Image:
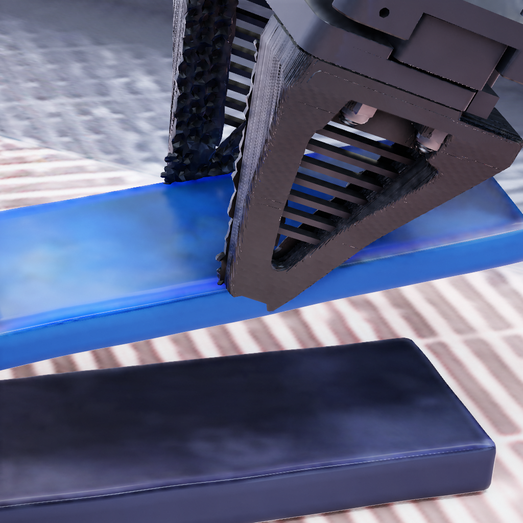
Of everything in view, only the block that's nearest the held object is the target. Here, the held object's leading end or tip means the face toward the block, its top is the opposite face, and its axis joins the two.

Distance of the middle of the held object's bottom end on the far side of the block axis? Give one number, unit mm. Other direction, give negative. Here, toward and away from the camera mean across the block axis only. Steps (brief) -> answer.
Leading end at [238, 259], block at [214, 413]
Gap along the axis ≈ 46.3 mm
Pushed straight on, it lands at [229, 410]
Its miss has a component of 3.5 px to the far side
Scale that way ≈ 1.85 px/mm
Offset = 3.5 / 1.85 = 1.9 mm
Final answer: 1.9
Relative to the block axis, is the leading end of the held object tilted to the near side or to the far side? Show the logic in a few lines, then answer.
If it were straight, the held object would be seen about 64° from end-on
It's seen about 55° from end-on
Its top leans 64 - 55 = 9° to the near side, so its leading end points to the far side
Final answer: far side
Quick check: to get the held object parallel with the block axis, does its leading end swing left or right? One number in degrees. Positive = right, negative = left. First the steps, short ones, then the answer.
Leading end at [238, 259]
10 mm back along its center line: [237, 228]
If it were straight, that would be at [241, 225]
The difference has a component of 3.0 px left
At about 3.82 px/mm, that's 3.0 / 3.82 = 0.8 mm
Its top leans asin(0.8 / 10) = 5° that way, so its leading end points right
Final answer: -5
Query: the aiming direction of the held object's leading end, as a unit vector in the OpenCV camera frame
[0.02, 0.82, 0.57]
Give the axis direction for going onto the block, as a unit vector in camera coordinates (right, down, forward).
[-0.06, 0.90, 0.43]
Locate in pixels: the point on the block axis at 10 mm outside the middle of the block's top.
[216, 381]
